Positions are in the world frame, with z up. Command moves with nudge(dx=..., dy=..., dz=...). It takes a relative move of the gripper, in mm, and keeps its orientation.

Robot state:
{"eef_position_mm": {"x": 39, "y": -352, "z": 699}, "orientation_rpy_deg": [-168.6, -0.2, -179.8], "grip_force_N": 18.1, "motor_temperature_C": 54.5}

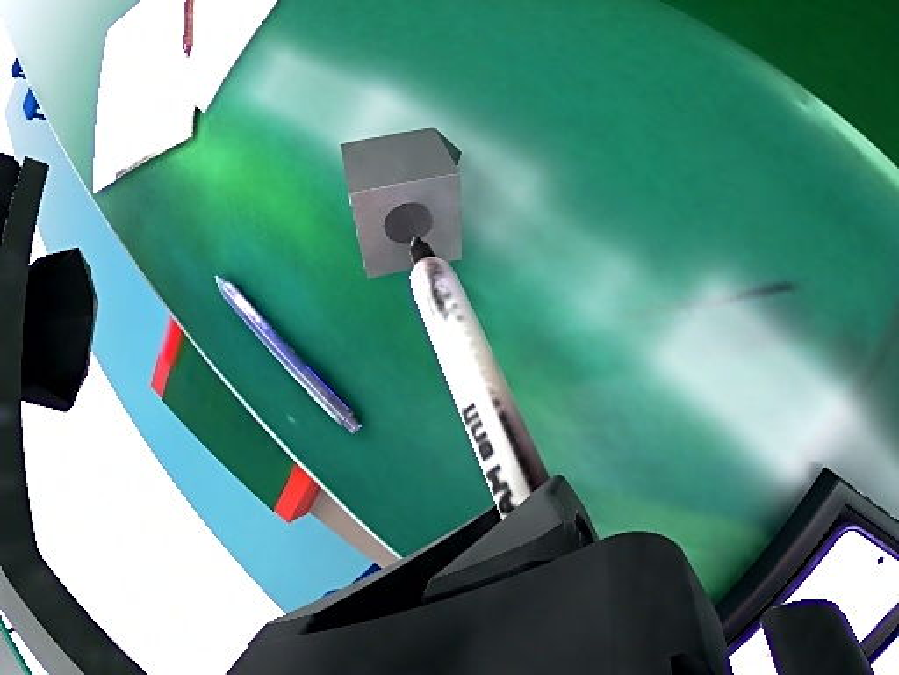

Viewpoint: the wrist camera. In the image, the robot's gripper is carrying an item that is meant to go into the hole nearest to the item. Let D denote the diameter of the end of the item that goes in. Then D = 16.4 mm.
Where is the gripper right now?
{"x": 39, "y": -352, "z": 699}

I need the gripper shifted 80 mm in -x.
nudge(dx=-80, dy=0, dz=0)

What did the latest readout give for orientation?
[-168.6, -0.2, -179.8]
